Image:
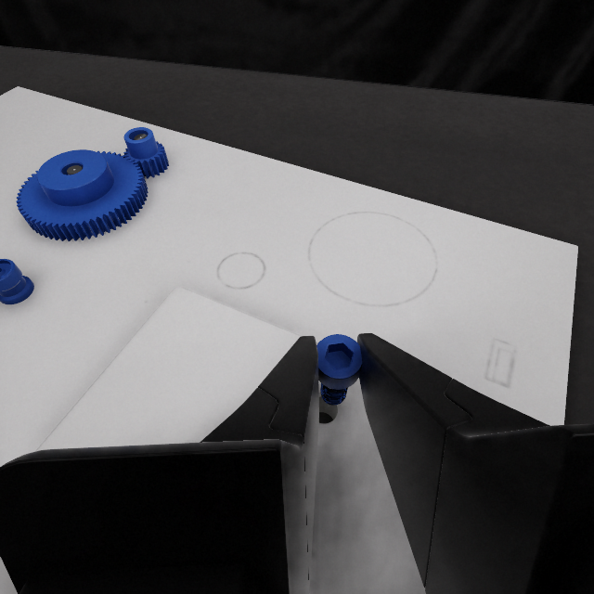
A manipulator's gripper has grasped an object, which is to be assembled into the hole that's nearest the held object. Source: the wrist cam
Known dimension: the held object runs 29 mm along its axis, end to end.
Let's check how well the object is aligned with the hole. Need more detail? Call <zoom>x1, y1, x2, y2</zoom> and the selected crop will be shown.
<zoom>280, 330, 390, 440</zoom>
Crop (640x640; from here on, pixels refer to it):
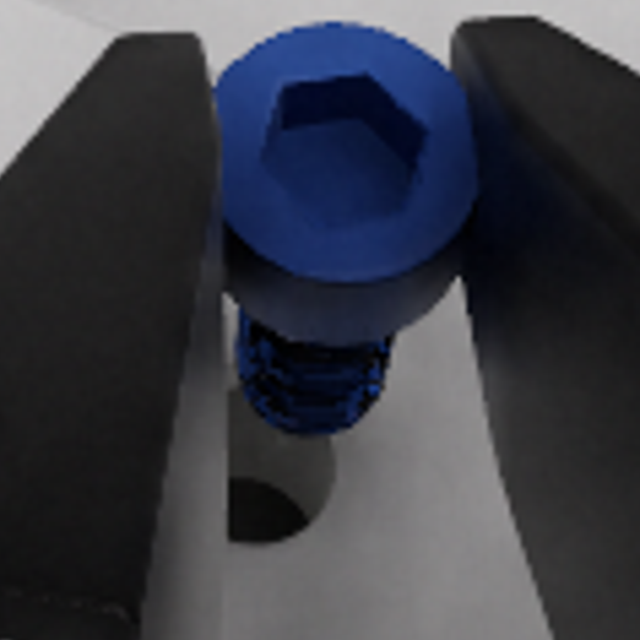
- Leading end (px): (309, 363)
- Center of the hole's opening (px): (253, 463)
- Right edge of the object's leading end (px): (386, 375)
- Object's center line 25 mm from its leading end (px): (337, 177)
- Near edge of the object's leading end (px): (299, 437)
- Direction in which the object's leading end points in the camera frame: [0.03, 0.55, 0.84]
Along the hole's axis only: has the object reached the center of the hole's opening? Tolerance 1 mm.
No
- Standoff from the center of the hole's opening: 6 mm
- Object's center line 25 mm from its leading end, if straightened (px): (345, 142)
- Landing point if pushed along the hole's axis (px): (303, 402)
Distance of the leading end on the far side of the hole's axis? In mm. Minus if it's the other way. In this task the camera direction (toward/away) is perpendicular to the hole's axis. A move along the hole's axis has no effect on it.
+4
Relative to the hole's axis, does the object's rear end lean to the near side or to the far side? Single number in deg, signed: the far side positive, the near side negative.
-4.3
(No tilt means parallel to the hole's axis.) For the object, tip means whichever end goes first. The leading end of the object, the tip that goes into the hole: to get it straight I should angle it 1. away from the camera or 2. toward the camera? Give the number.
2
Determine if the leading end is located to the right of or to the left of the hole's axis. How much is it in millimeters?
Right, 2 mm
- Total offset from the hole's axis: 5 mm
